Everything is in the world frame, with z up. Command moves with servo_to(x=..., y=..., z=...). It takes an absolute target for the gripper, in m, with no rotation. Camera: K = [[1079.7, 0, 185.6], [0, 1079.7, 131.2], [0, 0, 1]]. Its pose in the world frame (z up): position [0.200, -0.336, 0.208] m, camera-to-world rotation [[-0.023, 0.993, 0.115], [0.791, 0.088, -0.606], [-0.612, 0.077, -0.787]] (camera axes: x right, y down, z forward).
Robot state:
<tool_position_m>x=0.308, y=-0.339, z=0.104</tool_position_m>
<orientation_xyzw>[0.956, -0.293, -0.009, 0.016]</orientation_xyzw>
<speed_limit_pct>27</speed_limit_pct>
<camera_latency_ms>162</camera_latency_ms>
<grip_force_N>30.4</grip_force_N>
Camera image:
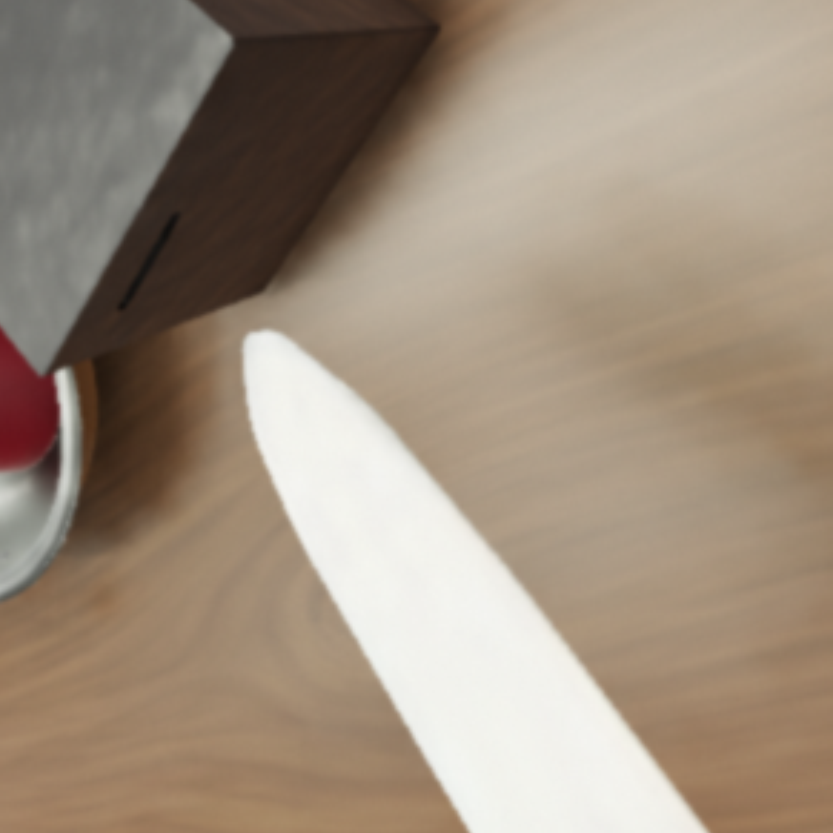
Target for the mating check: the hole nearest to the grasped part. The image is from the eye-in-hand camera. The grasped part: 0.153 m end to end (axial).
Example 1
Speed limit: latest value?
27%
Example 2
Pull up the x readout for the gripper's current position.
0.308 m
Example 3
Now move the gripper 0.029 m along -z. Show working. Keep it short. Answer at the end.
Now at x=0.308, y=-0.339, z=0.104
Move by x=0.000, y=0.000, z=-0.029
x: 0.308 + 0.000 = 0.308
y: -0.339 + 0.000 = -0.339
z: 0.104 - 0.029 = 0.075
Answer: servo_to(x=0.308, y=-0.339, z=0.075)
